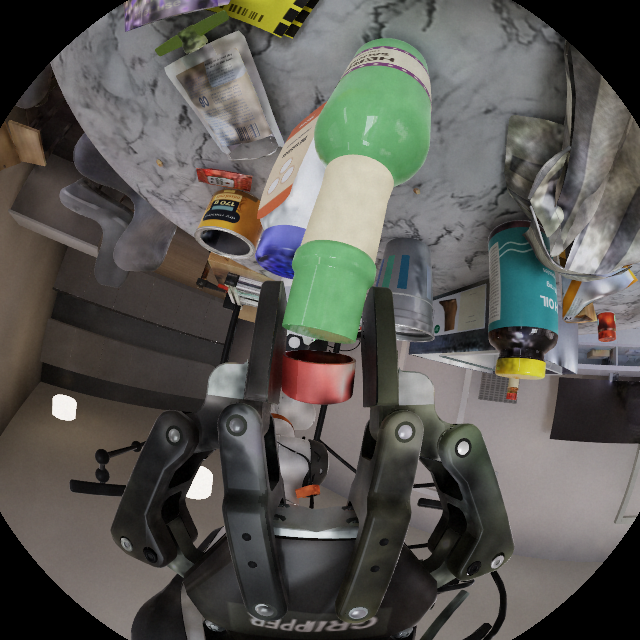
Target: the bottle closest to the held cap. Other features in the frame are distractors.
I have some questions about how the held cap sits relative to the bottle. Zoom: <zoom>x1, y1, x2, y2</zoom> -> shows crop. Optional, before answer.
<zoom>250, 290, 400, 440</zoom>
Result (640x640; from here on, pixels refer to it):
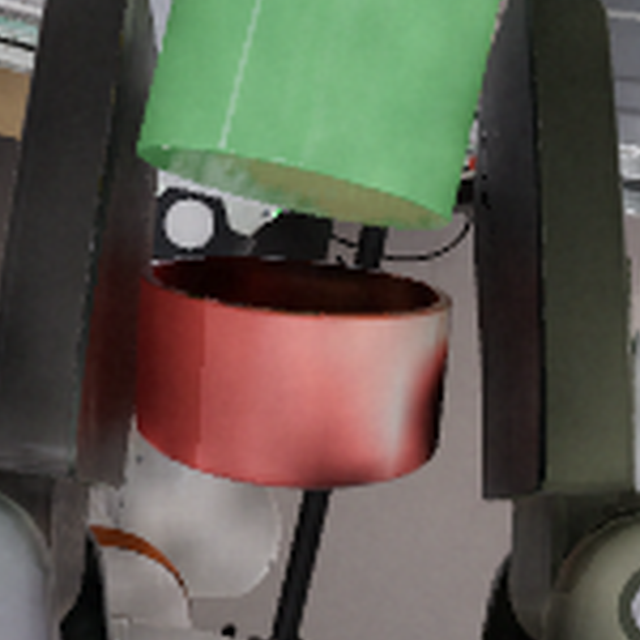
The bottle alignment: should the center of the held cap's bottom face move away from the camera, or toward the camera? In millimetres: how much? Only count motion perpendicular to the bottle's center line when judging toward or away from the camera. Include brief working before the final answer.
Leading end at (297, 282), bottle at (291, 193)
Gap along the axis ≈ 5.0 mm
Pushed straight on, it lands at (310, 220)
Its miss has a component of 22.5 px away from the camera
Scale that way ≈ 1.65 px/mm
Offset = 22.5 / 1.65 = 13.6 mm
Answer: Toward, 13.6 mm
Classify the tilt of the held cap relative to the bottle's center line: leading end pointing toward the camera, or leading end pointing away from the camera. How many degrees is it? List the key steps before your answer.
If it were straight, the held cap would be seen about 87° from end-on
It's seen about 100° from end-on
Its tail end leans 100 - 87 = 13° away from the camera, so its leading end points toward the camera
Answer: Toward, 13 degrees
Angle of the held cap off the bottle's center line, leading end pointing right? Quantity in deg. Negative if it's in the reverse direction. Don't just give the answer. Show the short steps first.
Leading end at (297, 282)
10 mm back along its center line: (285, 405)
If it were straight, that would be at (269, 408)
The difference has a component of 15.8 px right
At about 12.77 px/mm, that's 15.8 / 12.77 = 1.2 mm
Its tail end leans asin(1.2 / 10) = 7° that way, so its leading end points left
Answer: -7
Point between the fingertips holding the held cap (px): (327, 27)
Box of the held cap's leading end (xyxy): [140, 255, 453, 318]
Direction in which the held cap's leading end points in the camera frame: [0.09, -1.00, -0.04]
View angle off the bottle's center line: 83 degrees
